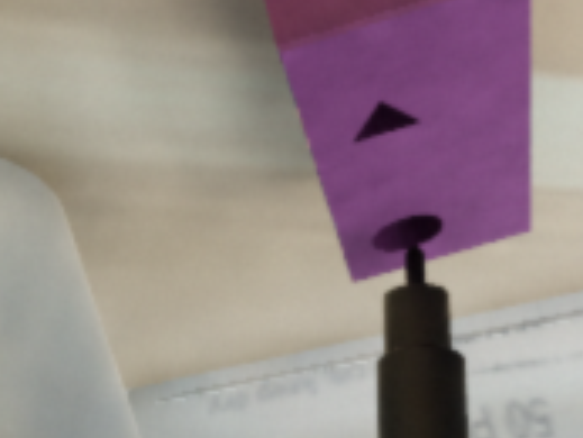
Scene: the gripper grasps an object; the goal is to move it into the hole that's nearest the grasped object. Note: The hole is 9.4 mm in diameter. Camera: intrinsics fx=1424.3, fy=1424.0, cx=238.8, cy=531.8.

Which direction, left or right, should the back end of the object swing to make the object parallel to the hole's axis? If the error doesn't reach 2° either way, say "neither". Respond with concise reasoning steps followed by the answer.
Leading end at (414, 246)
20 mm back along its center line: (419, 394)
If it were straight, that would be at (454, 389)
The difference has a component of 34.5 px left
At about 8.13 px/mm, that's 34.5 / 8.13 = 4.2 mm
Its back end leans asin(4.2 / 20) = 12° that way, so its leading end points right
Answer: Right
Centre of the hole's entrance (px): (407, 233)
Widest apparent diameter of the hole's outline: 74 px
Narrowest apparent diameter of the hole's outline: 31 px
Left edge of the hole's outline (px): (372, 244)
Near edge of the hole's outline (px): (403, 218)
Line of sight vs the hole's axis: 65°
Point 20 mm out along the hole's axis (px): (446, 374)
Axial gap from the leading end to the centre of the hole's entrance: 2.9 mm
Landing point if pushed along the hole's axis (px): (408, 226)
